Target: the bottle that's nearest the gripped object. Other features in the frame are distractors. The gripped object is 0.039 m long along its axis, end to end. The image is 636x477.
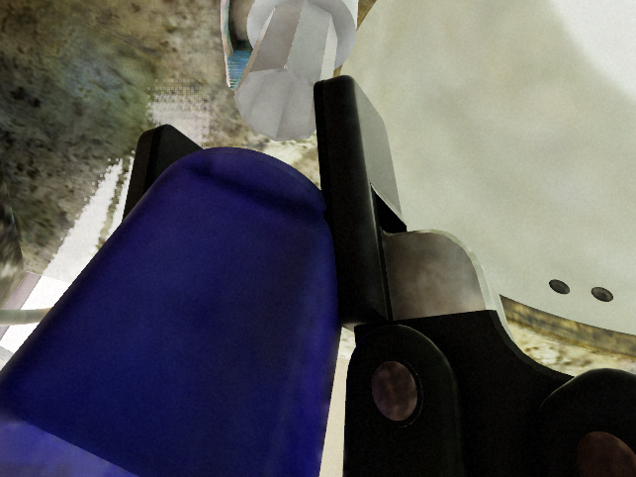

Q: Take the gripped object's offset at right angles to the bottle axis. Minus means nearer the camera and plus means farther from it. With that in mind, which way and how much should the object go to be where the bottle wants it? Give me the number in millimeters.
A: +6.6 mm
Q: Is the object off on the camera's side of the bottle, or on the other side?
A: the camera's side
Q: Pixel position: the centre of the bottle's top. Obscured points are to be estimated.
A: (279, 106)
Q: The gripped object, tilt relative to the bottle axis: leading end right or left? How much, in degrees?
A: Right, 7°
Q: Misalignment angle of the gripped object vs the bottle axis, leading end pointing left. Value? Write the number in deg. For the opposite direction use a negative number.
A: -7
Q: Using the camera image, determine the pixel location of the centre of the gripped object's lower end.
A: (242, 244)
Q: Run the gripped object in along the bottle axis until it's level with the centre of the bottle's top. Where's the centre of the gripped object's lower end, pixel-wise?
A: (285, 86)
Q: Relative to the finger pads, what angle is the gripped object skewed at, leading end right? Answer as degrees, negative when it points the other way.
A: -1
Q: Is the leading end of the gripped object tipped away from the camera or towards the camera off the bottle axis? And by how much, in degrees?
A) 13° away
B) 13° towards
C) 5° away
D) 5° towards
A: A
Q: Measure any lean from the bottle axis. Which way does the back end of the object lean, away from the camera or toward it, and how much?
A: Toward the camera, 13 degrees.
